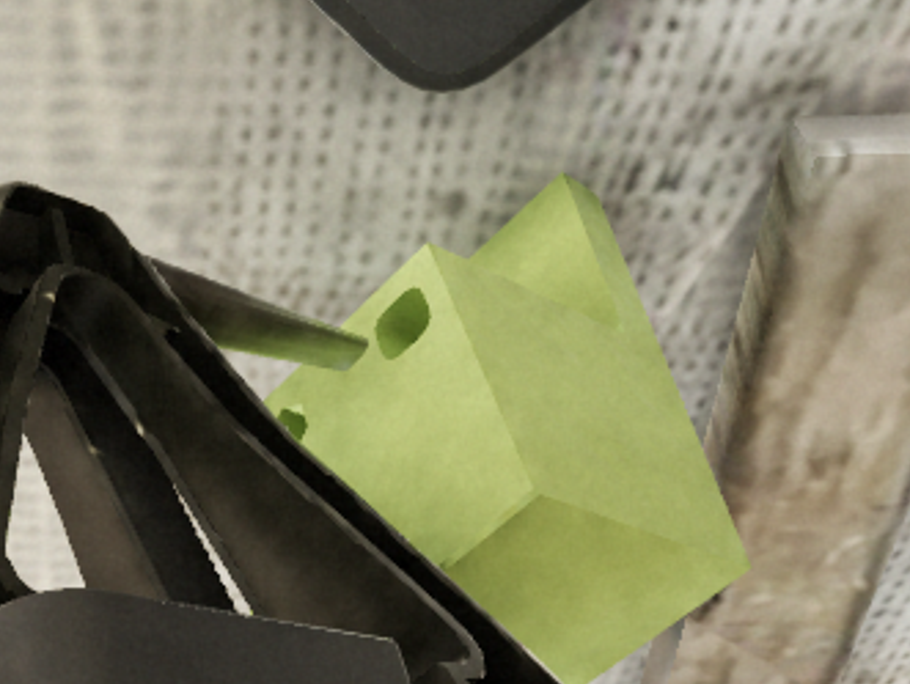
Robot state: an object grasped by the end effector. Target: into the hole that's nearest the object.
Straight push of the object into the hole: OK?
No. Tilt the object's back end 4° toward the top of the picture, pivoting on its leading end. Shift the object 0.0055 m toward the top of the picture and 0.0029 m to the near side. Then push it straight in.

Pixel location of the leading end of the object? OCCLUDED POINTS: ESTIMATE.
[355, 355]

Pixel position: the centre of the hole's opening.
[402, 323]

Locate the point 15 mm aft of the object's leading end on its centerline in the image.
[254, 326]

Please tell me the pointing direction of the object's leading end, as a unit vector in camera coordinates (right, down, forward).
[0.79, 0.27, 0.55]

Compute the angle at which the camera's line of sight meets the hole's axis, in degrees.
49

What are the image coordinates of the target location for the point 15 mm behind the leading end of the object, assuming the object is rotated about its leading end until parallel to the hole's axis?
[258, 317]

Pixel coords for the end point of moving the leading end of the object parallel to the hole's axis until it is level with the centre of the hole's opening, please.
[370, 360]
